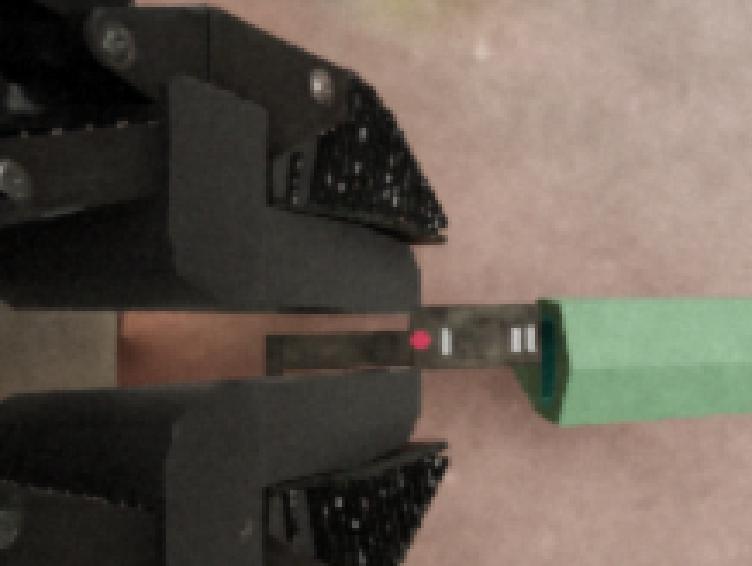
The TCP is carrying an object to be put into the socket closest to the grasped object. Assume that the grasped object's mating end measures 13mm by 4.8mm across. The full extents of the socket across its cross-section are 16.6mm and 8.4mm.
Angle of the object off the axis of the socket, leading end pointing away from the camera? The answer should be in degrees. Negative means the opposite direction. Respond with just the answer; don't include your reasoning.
-8
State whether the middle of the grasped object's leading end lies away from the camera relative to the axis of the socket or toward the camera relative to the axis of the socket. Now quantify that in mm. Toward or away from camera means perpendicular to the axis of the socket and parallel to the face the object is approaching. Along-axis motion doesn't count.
Hard to tell from this view: probably between 6.0 mm toward and 4.0 mm away. I'd look again from closer, or from another side.
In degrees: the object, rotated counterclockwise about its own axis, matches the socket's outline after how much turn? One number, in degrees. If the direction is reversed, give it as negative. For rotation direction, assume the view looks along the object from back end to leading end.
-9
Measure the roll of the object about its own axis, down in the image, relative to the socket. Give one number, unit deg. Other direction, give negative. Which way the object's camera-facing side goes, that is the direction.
-9
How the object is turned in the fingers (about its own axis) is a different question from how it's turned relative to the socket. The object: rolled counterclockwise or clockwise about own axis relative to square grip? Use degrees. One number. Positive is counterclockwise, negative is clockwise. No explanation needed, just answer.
2
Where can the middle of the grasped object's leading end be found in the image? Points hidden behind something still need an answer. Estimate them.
[539, 334]
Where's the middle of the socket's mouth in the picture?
[548, 360]
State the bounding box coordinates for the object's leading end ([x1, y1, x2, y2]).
[537, 303, 542, 365]
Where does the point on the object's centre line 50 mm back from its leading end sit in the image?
[276, 342]
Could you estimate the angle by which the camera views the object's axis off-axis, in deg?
81°
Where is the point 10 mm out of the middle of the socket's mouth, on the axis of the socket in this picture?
[500, 362]
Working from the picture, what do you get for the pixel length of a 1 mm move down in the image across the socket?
4.7
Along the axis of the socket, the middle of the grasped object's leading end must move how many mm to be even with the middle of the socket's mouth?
1.7 mm
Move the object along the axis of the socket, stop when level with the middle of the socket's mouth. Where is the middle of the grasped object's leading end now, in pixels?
[547, 334]
